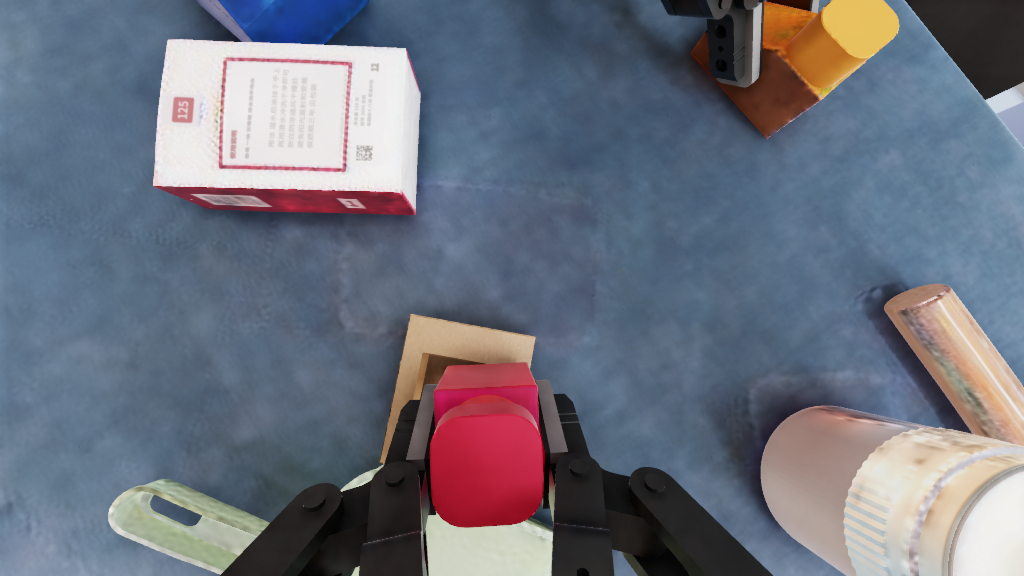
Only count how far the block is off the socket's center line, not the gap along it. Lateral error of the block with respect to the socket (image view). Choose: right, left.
Right
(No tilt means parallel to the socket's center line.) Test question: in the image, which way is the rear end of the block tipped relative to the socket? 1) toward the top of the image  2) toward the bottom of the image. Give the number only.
2
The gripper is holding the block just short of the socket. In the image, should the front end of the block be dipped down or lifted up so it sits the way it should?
down
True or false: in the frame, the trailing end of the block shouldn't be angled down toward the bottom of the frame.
True
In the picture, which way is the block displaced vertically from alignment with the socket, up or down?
Down
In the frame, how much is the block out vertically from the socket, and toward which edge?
1.1 mm, toward the bottom edge
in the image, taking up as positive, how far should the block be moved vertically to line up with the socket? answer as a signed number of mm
+1.1 mm
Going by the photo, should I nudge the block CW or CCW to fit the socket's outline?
Nudge it 13° CW.
